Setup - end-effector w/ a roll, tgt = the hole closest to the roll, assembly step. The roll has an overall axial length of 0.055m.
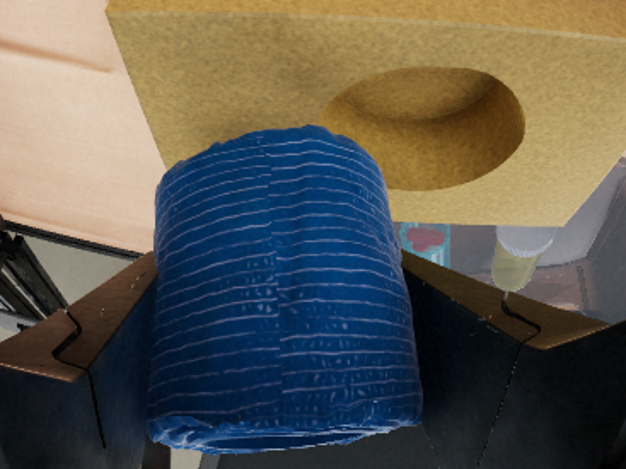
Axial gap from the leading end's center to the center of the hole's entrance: 17 mm
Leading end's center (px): [268, 186]
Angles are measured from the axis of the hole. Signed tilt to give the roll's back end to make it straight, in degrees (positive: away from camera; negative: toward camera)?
+2°
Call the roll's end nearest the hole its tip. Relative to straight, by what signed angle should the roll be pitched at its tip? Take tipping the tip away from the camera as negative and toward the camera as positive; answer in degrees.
+2°
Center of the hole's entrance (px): [420, 137]
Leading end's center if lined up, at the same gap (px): [424, 200]
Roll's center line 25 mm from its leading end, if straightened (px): [253, 295]
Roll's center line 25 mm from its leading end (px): [276, 293]
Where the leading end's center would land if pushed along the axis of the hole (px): [277, 125]
